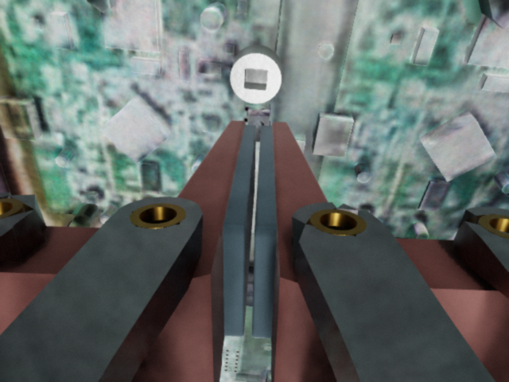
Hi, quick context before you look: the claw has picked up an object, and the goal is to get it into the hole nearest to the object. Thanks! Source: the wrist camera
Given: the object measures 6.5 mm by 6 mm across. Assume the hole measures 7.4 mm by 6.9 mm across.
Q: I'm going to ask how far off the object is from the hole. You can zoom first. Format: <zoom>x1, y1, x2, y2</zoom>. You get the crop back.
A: <zoom>200, 60, 310, 170</zoom>
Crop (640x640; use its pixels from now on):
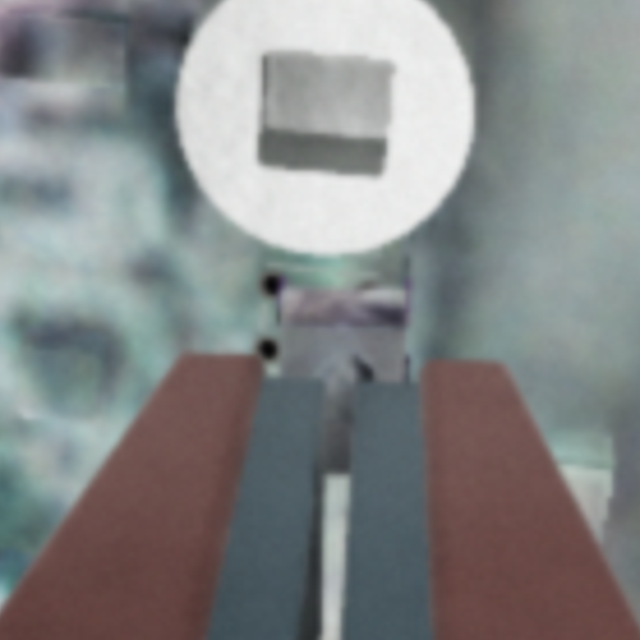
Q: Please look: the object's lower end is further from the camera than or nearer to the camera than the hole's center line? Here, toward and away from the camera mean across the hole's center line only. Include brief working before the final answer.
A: Leading end at (345, 323), hole at (324, 114)
Gap along the axis ≈ 20.5 mm
Pushed straight in, it lands at (361, 173)
Its miss has a component of 53.0 px further from the camera
Scale that way ≈ 17.02 px/mm
Offset = 53.0 / 17.02 = 3.1 mm
=> Further
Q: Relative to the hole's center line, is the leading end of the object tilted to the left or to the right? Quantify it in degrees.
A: 2° left
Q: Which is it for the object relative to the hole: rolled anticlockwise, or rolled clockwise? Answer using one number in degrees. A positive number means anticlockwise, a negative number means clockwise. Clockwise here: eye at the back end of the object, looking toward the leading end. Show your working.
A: Across its leading end, its midline runs from (280, 321) to (410, 324)
Matched to the hole, that would run from (280, 318) to (409, 327)
So it's rolled about 4° anticlockwise
=> 4
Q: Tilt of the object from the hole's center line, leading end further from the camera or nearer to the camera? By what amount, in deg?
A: 9° nearer
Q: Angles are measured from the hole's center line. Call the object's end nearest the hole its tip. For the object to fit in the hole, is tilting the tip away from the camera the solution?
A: Yes
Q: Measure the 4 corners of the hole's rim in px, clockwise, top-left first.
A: (263, 48), (395, 60), (384, 178), (256, 167)
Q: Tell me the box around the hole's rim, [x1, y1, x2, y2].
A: [256, 48, 395, 178]
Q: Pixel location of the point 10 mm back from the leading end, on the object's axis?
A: (339, 441)
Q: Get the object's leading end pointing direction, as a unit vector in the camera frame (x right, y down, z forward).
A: [0.04, -0.70, 0.72]
